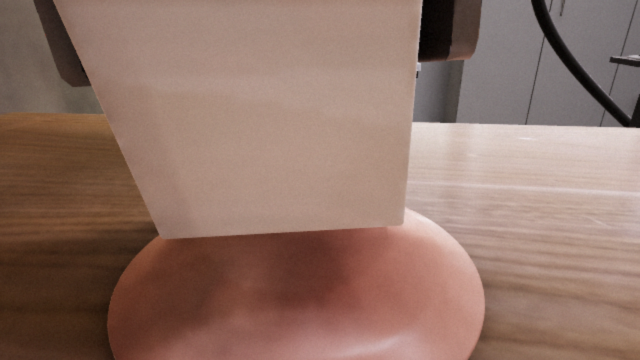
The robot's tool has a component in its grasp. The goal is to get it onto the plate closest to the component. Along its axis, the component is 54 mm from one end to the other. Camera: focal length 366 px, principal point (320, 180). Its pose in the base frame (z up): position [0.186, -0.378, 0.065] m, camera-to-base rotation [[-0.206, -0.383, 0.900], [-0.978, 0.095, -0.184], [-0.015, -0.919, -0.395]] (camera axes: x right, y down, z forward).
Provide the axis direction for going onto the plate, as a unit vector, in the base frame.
[0.00, 0.00, -1.00]
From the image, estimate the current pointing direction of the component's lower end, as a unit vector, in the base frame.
[0.20, -0.10, -0.97]
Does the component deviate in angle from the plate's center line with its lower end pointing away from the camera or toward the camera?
Away
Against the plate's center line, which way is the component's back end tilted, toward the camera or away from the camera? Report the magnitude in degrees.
Toward, 12.3 degrees
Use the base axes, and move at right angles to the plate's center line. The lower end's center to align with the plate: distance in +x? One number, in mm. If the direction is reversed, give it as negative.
-4.4
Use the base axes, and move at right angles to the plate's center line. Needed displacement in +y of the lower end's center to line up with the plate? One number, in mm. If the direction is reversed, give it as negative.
-1.4
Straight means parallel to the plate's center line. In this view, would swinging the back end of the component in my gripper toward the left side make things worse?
Yes
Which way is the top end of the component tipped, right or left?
It's tipped left.
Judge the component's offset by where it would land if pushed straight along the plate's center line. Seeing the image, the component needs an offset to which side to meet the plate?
The right
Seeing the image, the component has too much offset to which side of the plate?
The left
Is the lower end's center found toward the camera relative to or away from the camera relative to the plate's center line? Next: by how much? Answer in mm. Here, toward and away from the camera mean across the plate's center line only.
Away, 4.2 mm
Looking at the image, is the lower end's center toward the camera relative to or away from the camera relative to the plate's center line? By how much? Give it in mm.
Away, 4.2 mm
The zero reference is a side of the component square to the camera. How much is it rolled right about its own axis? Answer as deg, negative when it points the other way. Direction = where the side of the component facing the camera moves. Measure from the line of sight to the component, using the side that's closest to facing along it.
-8.2
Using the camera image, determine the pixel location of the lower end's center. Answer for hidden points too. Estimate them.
(288, 166)
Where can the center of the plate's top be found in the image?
(298, 232)
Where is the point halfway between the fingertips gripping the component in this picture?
(272, 76)
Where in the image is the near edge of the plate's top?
(303, 303)
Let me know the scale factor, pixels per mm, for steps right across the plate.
3.6
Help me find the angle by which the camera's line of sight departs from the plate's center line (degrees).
58.7 degrees
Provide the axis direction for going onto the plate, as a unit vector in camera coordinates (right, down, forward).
[0.01, 0.92, 0.39]
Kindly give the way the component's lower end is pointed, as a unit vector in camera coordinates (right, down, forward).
[0.07, 0.81, 0.58]
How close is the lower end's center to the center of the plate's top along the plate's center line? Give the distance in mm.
18.3 mm
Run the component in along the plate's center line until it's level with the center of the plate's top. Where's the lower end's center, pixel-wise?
(291, 225)
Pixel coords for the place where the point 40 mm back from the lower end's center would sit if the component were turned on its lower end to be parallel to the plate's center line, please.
(280, 2)
